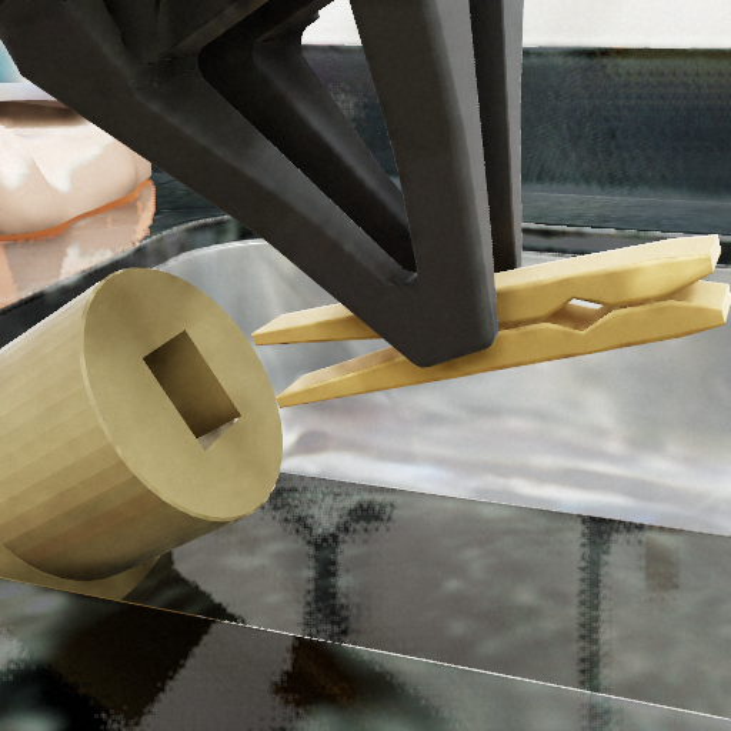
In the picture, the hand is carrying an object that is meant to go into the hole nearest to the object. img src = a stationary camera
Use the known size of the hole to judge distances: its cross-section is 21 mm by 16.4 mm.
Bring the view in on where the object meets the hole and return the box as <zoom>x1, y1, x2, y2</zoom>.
<zoom>50, 210, 470, 630</zoom>
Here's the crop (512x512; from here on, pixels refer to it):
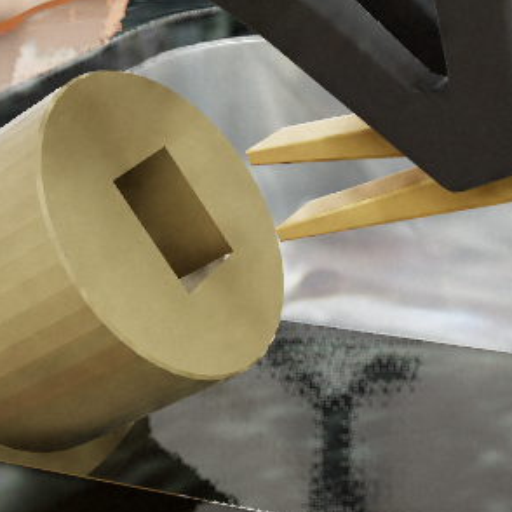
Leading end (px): (281, 184)
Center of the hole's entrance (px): (176, 217)
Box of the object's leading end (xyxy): [245, 127, 314, 242]
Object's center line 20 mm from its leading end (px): (389, 164)
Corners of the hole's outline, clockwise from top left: (112, 180), (164, 146), (233, 251), (188, 294)
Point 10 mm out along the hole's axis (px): (222, 192)
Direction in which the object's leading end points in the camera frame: [-0.83, 0.14, 0.54]
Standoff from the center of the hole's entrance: 18.6 mm
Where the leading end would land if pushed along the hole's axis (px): (194, 231)
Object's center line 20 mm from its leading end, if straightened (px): (385, 127)
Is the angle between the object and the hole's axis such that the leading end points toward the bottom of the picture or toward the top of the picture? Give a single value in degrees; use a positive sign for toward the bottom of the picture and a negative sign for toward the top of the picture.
-14
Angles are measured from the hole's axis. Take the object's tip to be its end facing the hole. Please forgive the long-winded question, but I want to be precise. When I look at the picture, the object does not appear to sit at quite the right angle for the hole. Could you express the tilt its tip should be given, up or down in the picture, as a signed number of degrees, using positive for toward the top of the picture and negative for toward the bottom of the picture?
-14°
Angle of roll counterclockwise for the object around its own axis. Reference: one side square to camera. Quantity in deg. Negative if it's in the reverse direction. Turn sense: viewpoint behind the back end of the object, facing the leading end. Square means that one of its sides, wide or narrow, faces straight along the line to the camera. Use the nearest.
+16
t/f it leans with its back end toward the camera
true
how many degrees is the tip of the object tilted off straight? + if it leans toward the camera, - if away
-9°
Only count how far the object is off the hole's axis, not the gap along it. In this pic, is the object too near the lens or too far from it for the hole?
Too far
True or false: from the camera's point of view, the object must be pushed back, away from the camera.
False
